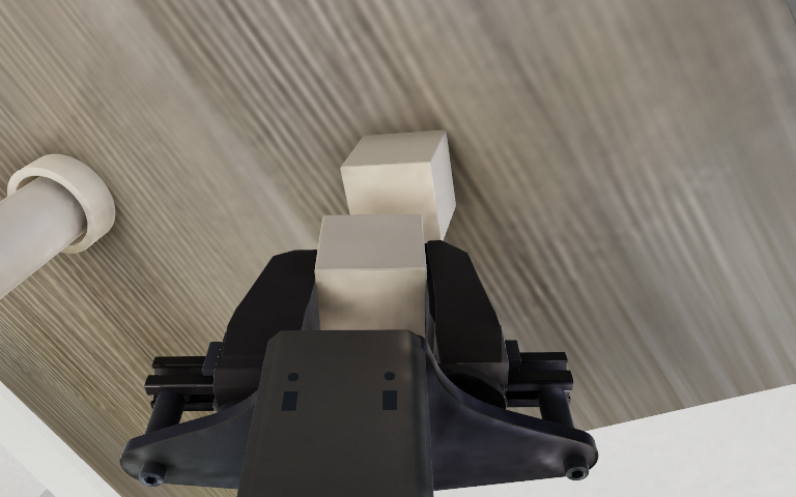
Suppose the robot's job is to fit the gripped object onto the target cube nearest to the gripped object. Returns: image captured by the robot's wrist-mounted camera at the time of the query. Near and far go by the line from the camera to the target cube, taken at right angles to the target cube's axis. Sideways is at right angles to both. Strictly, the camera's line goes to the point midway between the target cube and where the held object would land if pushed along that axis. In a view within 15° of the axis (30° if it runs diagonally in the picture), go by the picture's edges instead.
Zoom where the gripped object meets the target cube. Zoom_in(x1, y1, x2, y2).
zoom_in(260, 100, 500, 340)
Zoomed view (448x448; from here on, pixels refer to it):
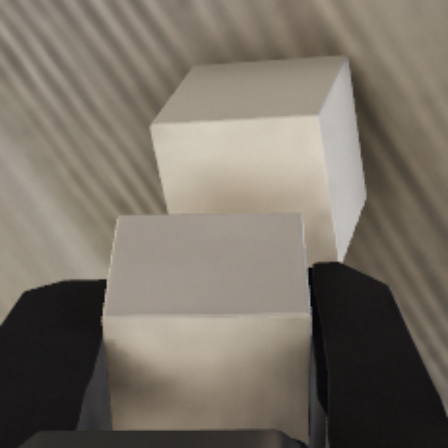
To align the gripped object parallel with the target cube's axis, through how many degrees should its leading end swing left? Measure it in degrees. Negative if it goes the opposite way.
-15
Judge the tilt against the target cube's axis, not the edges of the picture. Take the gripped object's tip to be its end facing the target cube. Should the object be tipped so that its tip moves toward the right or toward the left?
Its tip should move toward the right.
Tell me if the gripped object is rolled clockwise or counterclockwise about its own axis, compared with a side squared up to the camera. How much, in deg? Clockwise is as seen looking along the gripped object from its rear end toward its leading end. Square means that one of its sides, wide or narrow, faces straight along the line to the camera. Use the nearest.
counterclockwise, 2°
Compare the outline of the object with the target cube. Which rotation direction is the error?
Clockwise
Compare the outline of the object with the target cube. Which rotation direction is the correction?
Counterclockwise
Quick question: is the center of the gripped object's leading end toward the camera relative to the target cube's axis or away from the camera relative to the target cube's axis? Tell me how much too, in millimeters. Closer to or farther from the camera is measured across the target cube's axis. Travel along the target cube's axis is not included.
away, 5 mm
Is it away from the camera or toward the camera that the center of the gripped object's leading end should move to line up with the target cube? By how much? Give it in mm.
toward, 5 mm
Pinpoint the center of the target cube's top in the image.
[245, 199]
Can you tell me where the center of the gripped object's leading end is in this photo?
[212, 290]
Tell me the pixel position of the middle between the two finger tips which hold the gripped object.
[212, 327]
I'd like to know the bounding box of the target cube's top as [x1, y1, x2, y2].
[146, 115, 341, 274]
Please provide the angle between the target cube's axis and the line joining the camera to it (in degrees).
32°
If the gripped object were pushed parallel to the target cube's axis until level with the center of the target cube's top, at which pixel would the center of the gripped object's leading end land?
[245, 228]
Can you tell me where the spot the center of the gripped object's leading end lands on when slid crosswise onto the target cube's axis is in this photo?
[212, 259]
